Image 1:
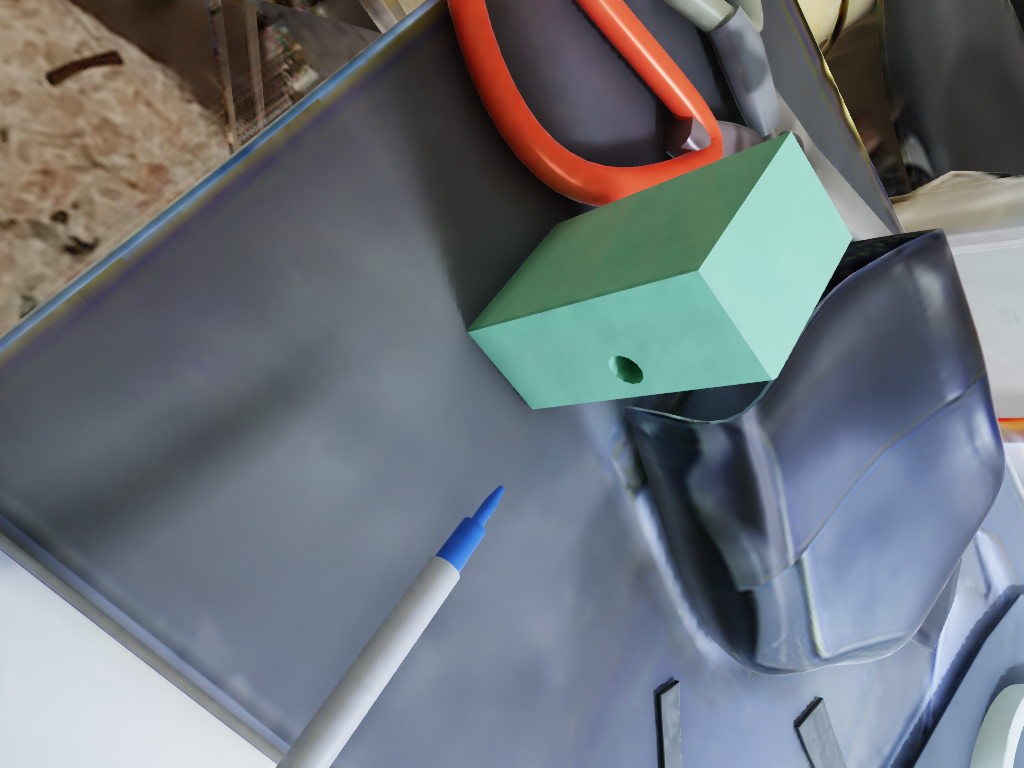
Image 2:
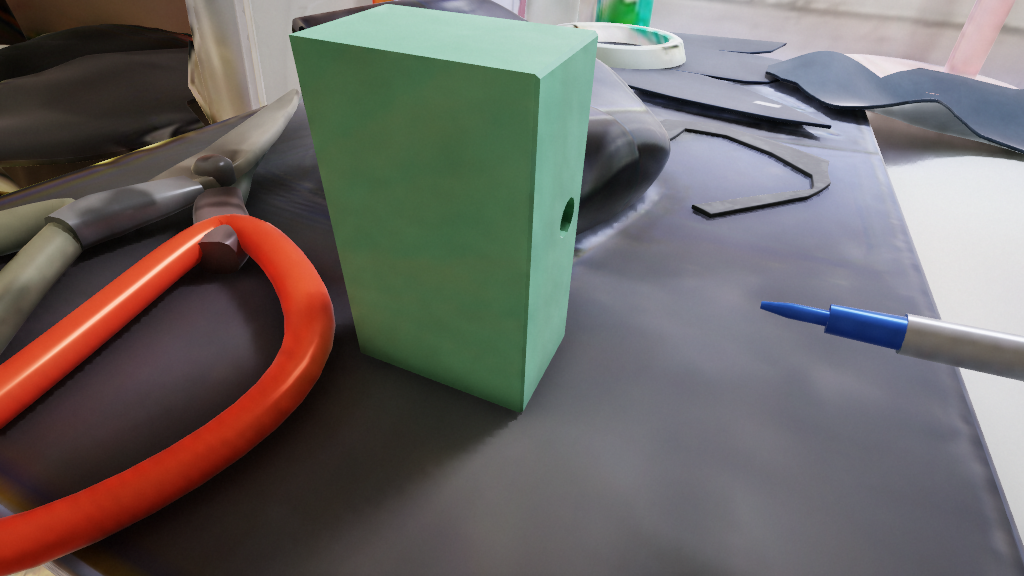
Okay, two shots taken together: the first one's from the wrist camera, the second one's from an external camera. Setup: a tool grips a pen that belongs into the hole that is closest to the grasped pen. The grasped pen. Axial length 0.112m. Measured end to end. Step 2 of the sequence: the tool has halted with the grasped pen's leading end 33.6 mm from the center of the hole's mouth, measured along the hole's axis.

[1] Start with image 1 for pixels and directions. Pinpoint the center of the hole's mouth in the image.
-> [625, 369]
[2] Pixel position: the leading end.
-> [501, 488]
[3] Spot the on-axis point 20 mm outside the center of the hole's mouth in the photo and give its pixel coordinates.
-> [573, 448]
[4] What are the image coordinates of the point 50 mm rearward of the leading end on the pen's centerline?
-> [312, 753]
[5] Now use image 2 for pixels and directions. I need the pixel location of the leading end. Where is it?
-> [760, 304]
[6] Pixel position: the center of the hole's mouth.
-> [567, 217]
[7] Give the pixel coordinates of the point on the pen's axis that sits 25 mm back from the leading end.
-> [965, 346]
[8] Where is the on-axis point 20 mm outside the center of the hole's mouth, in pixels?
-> [682, 246]
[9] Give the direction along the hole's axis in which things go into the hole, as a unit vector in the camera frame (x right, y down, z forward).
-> [-0.91, -0.27, 0.31]
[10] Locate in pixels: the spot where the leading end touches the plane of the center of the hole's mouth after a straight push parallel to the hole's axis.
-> [555, 249]
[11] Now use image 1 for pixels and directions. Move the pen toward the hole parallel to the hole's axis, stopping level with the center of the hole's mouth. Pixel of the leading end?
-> [597, 353]
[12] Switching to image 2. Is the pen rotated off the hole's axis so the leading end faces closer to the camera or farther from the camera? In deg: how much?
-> farther, 8°
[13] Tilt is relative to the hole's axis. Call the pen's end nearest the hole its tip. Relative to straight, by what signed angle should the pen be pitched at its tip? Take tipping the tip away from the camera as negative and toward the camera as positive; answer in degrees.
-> +8°
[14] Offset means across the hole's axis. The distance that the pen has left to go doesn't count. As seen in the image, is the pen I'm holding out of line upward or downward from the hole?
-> downward
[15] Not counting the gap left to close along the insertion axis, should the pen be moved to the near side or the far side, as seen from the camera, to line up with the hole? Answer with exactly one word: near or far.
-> far
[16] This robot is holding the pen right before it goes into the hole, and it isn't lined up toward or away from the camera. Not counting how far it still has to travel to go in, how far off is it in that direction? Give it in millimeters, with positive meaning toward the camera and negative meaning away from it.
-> +2.1 mm
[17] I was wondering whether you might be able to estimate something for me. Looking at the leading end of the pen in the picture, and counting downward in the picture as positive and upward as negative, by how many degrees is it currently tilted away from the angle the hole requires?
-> +4°
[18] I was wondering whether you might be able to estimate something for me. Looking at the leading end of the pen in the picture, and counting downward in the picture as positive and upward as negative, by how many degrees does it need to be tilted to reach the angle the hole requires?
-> -4°
